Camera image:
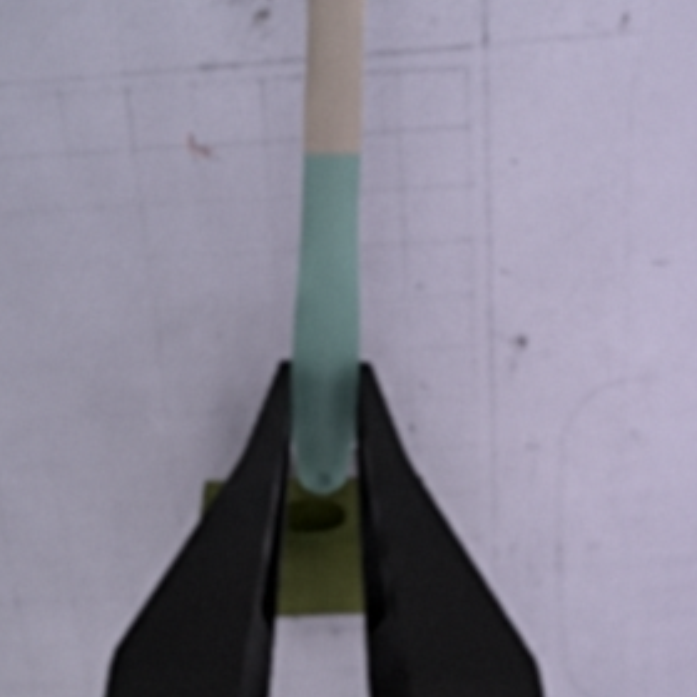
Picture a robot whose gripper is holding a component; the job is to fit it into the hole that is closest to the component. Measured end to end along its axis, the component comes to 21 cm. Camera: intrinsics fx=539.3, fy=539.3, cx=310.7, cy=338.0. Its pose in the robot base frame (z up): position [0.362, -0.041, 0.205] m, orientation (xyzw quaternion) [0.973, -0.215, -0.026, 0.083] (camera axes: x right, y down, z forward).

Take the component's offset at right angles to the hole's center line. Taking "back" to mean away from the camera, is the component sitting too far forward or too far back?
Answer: too far back

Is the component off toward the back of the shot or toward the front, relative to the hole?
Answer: Toward the back

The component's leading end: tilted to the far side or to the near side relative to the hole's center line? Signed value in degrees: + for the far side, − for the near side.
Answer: +1

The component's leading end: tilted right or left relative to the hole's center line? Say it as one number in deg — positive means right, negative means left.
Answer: 0

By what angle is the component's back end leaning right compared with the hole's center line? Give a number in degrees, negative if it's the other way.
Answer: 0

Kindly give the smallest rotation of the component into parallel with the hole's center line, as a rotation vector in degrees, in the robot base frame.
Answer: [-1, 1, 0]

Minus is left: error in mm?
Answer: 3 mm

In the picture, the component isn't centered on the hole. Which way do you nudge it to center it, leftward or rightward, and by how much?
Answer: Leftward, 3 mm

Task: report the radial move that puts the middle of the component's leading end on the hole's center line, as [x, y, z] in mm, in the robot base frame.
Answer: [-3.9, -0.3, 4.0]

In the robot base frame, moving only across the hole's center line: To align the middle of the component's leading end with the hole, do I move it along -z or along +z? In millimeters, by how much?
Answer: +z, 4 mm

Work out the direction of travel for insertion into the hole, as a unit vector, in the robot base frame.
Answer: [-0.40, -0.80, -0.44]

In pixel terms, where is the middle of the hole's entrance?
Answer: (310, 515)

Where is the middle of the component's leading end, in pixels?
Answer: (322, 490)

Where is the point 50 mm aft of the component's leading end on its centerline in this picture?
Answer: (325, 370)

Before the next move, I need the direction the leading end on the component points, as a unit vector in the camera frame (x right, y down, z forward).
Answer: [-0.01, 0.79, 0.61]

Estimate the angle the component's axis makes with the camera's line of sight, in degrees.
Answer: 37°

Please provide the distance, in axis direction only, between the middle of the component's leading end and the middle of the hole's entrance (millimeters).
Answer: 7 mm

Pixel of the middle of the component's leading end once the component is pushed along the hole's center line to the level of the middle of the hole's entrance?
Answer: (321, 503)
